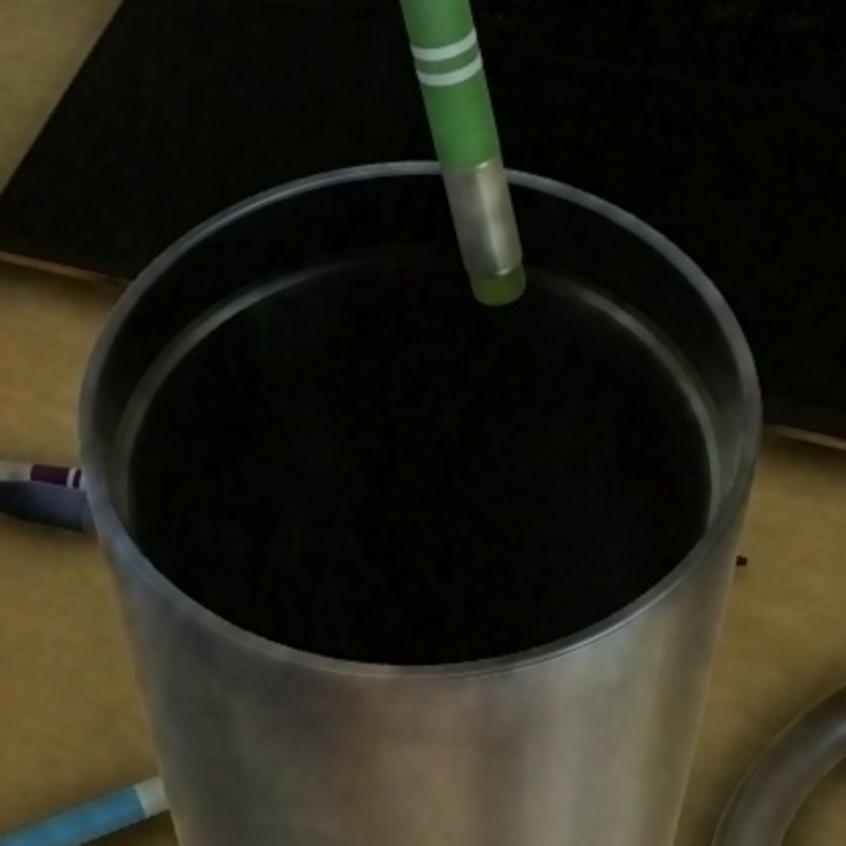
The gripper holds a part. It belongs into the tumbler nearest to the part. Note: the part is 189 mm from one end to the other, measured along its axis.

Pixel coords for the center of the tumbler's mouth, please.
[412, 391]
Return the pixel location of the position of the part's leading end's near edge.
[500, 310]
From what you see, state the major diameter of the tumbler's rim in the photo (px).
654 px
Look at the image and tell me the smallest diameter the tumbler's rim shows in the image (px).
491 px
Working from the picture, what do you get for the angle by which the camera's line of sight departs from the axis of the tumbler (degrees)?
41 degrees
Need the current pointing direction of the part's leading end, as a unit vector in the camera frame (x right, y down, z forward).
[0.28, 0.75, 0.60]
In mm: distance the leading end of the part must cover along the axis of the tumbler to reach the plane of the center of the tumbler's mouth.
6 mm
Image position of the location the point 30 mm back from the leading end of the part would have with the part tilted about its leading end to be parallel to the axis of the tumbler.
[506, 96]
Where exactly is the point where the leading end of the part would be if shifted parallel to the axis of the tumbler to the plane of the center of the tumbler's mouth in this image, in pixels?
[500, 331]
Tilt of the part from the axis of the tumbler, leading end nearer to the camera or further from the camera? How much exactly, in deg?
Nearer, 12 degrees
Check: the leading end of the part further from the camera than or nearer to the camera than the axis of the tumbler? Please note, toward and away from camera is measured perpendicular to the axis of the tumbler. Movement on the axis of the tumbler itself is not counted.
Further
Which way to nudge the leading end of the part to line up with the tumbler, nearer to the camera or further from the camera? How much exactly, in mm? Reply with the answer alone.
Nearer, 9 mm
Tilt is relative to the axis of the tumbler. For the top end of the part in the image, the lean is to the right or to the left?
left
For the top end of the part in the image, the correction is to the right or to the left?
right
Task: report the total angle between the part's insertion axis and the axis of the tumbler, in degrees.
17 degrees
